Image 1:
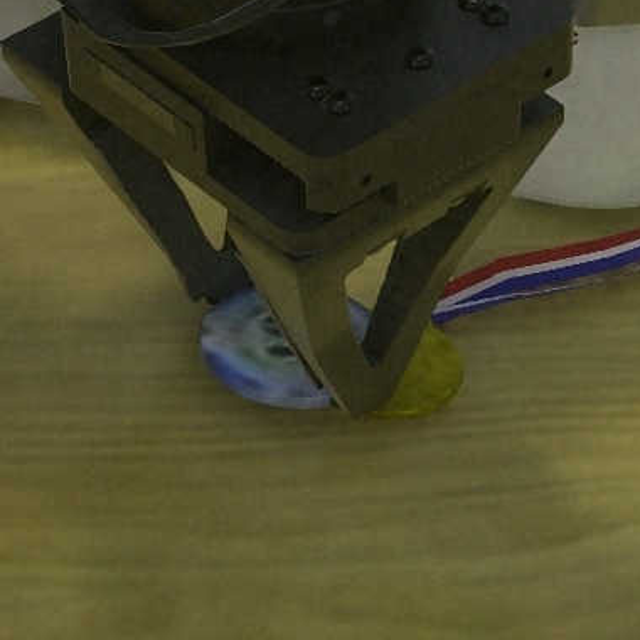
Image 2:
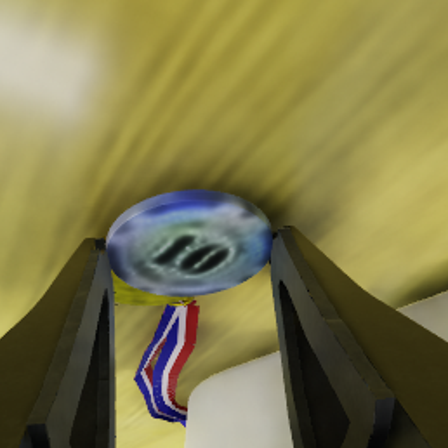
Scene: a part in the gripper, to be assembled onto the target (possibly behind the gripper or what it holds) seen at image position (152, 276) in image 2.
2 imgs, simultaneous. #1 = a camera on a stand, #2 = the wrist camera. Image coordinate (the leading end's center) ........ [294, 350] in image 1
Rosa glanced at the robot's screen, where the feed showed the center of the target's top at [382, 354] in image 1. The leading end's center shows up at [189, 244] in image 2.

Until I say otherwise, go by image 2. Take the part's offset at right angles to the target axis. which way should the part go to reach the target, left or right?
left
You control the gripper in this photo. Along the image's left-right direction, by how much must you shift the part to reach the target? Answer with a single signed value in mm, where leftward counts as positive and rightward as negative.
+9.8 mm
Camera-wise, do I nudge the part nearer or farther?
farther
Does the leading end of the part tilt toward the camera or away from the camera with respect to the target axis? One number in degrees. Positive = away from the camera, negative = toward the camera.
1
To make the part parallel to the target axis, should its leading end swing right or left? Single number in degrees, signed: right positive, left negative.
1
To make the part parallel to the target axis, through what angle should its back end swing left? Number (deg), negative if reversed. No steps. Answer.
1
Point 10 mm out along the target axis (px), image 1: [388, 317]
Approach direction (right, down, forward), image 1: [-0.15, 0.81, 0.56]
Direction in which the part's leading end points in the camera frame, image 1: [-0.13, 0.81, 0.57]
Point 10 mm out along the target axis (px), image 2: [153, 309]
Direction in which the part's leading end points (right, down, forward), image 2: [-0.08, -0.85, 0.52]
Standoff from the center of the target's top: 1.4 mm
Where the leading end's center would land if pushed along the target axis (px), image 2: [189, 239]
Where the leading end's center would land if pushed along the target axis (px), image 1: [293, 355]
